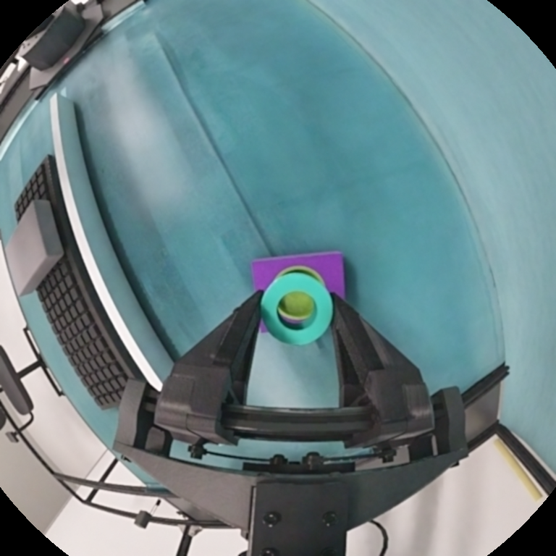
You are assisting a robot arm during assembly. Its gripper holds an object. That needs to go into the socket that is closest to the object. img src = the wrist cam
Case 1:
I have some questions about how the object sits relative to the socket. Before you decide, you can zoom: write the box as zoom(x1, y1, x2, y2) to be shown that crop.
zoom(210, 230, 330, 350)
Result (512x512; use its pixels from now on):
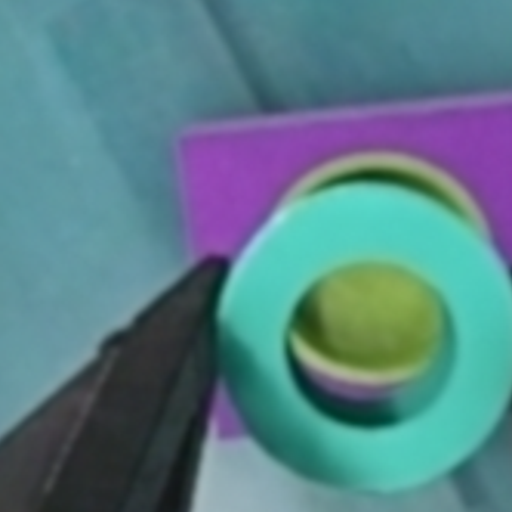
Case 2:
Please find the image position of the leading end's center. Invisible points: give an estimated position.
(365, 322)
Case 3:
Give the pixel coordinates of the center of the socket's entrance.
(376, 271)
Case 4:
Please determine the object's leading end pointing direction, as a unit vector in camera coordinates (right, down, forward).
[0.04, -0.06, 1.00]
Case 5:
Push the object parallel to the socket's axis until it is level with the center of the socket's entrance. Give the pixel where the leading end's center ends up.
(357, 244)
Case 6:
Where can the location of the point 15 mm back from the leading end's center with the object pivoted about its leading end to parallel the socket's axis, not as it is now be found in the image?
(368, 352)
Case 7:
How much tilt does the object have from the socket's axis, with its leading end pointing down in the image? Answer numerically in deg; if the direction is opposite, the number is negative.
6.9
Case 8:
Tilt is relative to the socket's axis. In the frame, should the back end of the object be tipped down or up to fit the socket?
down
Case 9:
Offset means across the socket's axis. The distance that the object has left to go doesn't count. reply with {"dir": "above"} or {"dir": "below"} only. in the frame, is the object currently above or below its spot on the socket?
{"dir": "above"}
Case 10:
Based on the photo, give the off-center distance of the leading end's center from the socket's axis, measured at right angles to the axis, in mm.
7.1 mm
